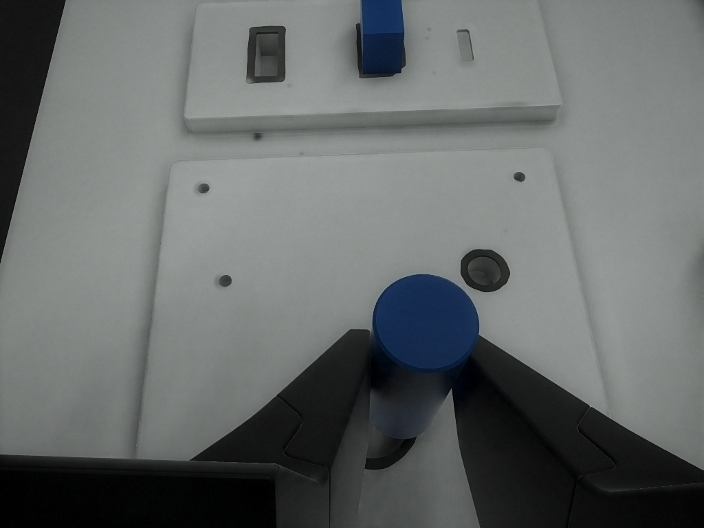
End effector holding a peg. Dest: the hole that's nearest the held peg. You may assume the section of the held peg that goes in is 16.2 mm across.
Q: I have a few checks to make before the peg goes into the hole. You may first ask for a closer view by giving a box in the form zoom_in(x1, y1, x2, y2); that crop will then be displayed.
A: zoom_in(280, 290, 490, 500)
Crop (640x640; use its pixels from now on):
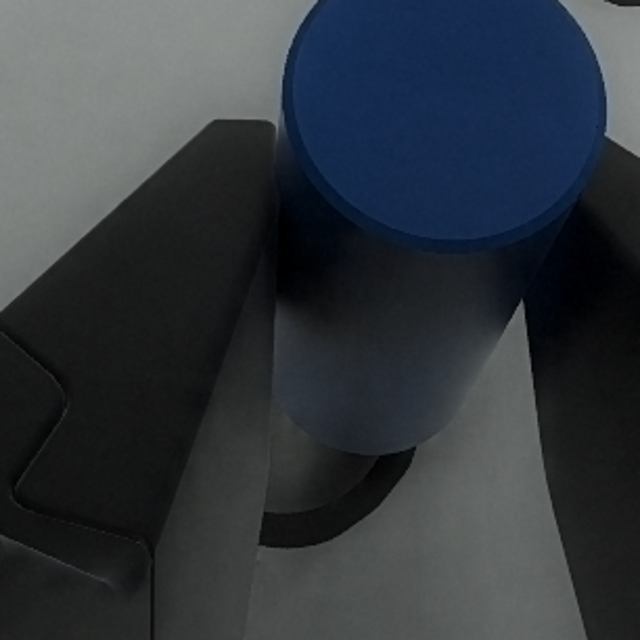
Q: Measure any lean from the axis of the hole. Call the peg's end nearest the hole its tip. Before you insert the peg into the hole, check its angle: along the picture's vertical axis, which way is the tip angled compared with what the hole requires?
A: Down
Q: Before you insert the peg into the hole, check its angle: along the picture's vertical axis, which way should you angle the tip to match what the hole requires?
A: Up
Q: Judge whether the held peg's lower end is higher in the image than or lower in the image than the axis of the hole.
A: Higher
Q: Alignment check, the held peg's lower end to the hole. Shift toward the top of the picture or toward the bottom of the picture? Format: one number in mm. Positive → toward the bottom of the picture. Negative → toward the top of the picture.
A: +2.5
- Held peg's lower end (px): [368, 344]
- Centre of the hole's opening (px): [282, 397]
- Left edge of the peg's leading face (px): [259, 344]
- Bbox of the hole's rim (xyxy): [172, 289, 391, 512]
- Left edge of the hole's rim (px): [171, 398]
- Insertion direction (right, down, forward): [0.01, 0.43, 0.90]
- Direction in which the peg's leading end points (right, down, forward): [0.00, 0.46, 0.89]
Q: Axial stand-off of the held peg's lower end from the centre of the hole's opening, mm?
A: Hard to tell from nearly end-on: about 0 to 15 mm. A side view would help.
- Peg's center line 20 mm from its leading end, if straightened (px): [387, 276]
